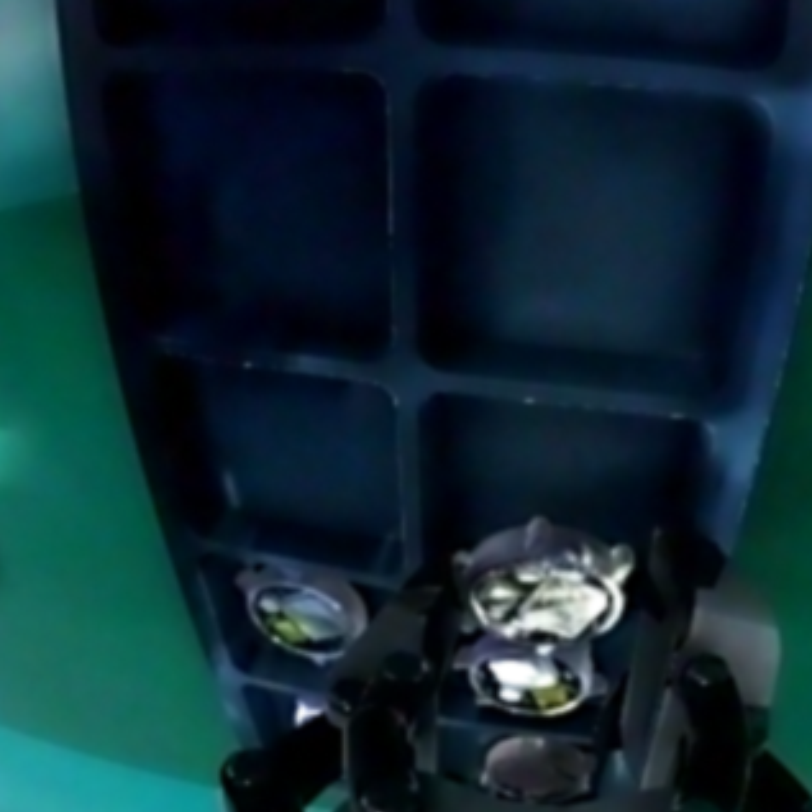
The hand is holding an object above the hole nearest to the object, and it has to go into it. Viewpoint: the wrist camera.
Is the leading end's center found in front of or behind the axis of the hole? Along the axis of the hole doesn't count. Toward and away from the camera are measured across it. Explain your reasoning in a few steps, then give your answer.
Leading end at (544, 571), hole at (555, 514)
Gap along the axis ≈ 8.6 mm
Pushed straight in, it lands at (548, 546)
Its miss has a component of 32.4 px away from the viewer
Scale that way ≈ 3.01 px/mm
Offset = 32.4 / 3.01 = 10.8 mm
Answer: Behind
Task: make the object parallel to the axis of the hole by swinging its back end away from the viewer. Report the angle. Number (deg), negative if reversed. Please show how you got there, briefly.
Leading end at (544, 571)
10 mm back along its center line: (542, 606)
If it were straight, that would be at (539, 603)
The difference has a component of 2.5 px away from the viewer
At about 2.84 px/mm, that's 2.5 / 2.84 = 0.9 mm
Its back end leans asin(0.9 / 10) = 5° that way, so its leading end points toward the viewer
Answer: -5
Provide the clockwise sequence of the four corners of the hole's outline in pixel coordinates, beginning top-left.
(418, 388), (716, 421), (666, 612), (424, 583)
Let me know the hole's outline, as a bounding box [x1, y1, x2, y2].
[418, 388, 716, 612]
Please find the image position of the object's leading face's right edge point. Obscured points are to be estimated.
(621, 577)
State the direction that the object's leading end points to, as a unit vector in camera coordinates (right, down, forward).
[0.10, -0.54, 0.84]
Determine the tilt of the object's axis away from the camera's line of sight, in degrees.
52°
